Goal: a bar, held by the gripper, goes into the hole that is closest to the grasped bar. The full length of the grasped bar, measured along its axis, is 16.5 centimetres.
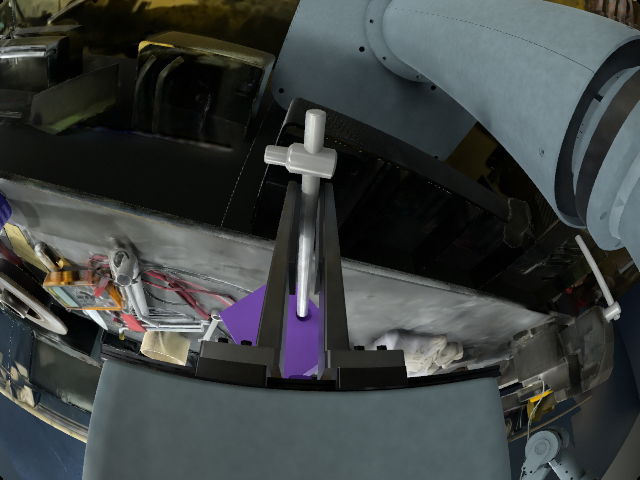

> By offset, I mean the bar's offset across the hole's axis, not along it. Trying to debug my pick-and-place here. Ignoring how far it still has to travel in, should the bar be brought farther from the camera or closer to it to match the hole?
Farther
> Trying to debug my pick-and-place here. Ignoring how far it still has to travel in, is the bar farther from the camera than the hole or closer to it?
Closer
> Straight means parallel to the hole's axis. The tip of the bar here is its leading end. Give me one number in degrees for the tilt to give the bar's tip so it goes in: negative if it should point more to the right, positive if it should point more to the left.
-8°
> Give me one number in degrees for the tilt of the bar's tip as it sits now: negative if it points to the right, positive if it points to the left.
+8°
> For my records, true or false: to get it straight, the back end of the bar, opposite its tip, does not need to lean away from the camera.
True
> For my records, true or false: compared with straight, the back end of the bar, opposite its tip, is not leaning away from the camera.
False
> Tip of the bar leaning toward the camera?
Yes
